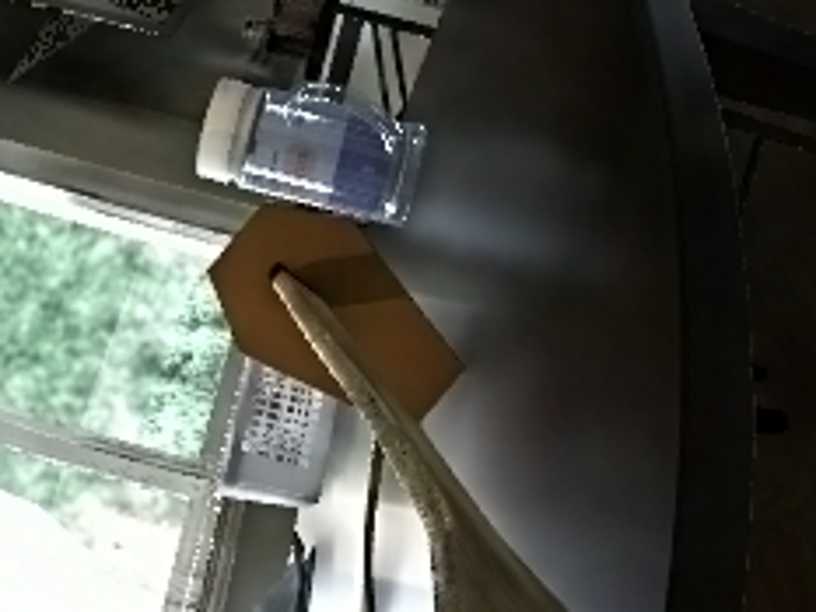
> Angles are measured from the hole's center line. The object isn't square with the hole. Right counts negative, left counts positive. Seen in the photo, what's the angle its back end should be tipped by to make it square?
10.9°
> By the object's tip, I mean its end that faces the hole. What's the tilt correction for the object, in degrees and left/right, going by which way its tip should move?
10.9° right
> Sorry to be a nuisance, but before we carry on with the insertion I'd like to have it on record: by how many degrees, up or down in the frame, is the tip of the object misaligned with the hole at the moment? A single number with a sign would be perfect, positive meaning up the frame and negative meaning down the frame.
+9.2°
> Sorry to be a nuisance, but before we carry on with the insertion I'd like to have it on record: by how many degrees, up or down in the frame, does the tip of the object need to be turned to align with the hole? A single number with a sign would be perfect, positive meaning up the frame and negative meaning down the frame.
-9.2°
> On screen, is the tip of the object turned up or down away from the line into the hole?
up
